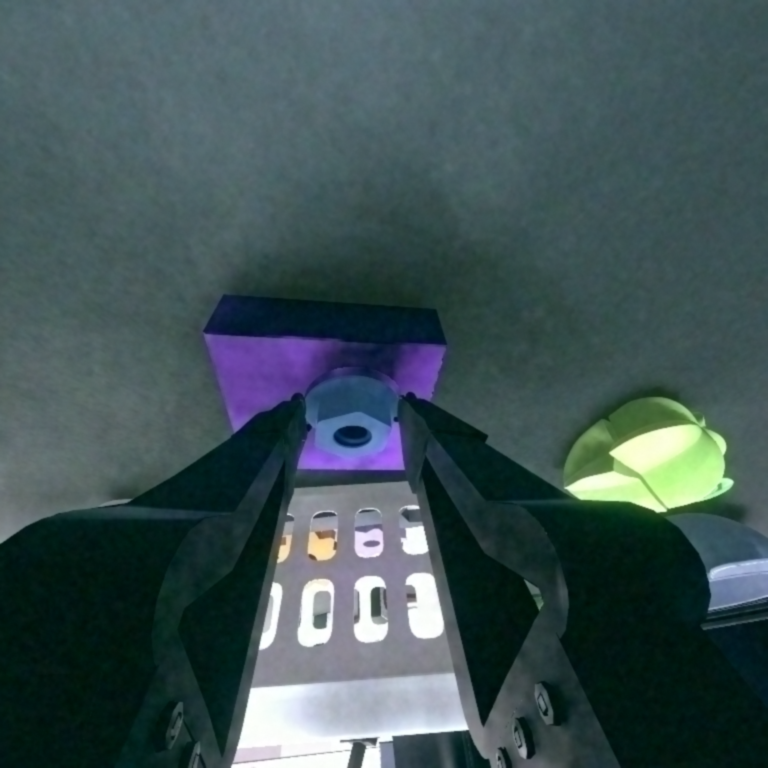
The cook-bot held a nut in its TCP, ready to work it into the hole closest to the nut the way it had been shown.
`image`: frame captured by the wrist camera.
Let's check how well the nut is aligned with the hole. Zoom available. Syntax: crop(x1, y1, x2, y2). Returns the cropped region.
crop(270, 290, 470, 490)
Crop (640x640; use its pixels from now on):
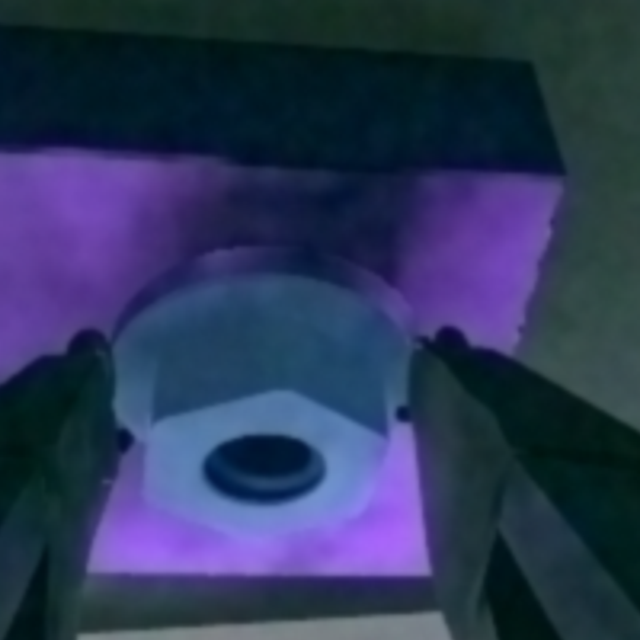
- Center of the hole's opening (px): (269, 363)
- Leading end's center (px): (264, 378)
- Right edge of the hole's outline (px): (424, 363)
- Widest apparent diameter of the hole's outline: 316 px
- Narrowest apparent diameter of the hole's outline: 213 px
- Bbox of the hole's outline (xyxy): [109, 245, 424, 459]
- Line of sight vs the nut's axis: 51°
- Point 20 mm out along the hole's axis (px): (268, 496)
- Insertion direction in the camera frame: [-0.06, -0.70, 0.72]
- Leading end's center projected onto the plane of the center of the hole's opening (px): (265, 311)
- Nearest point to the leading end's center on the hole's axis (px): (268, 429)
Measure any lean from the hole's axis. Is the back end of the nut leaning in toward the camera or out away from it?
away
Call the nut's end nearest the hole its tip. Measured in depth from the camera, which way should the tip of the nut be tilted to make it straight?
Away from the camera
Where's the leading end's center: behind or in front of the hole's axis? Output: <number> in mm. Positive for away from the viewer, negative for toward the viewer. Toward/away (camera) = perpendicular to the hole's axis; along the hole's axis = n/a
-8.9
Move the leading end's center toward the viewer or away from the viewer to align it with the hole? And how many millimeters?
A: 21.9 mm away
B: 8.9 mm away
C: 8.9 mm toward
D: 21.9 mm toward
B
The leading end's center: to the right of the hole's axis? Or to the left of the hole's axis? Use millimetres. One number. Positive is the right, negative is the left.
-0.6
